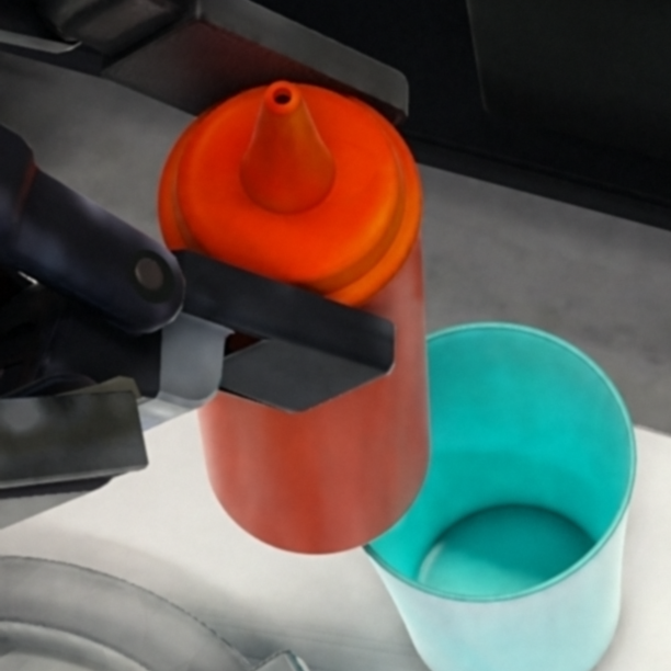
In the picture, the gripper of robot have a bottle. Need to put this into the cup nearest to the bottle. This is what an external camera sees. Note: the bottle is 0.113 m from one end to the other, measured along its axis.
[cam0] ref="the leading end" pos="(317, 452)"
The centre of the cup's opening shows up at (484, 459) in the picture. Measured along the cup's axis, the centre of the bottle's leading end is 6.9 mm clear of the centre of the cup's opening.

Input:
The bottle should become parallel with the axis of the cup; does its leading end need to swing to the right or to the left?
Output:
Right

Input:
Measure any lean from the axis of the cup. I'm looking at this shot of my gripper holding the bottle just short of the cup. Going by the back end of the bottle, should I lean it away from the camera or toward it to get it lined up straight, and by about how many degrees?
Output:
Away from the camera, 2°

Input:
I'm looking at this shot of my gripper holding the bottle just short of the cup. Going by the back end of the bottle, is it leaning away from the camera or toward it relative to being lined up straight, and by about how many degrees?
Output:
Toward the camera, 2°

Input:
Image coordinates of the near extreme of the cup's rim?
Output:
(520, 590)

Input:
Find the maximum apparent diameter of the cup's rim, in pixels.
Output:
289 px

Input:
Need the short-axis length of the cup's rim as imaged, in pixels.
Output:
264 px

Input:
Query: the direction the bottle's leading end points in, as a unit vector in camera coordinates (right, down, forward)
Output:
[-0.04, 0.37, 0.93]

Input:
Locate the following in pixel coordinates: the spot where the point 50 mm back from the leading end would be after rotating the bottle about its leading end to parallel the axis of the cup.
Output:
(273, 315)

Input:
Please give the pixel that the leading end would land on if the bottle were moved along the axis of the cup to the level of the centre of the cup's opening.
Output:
(323, 468)
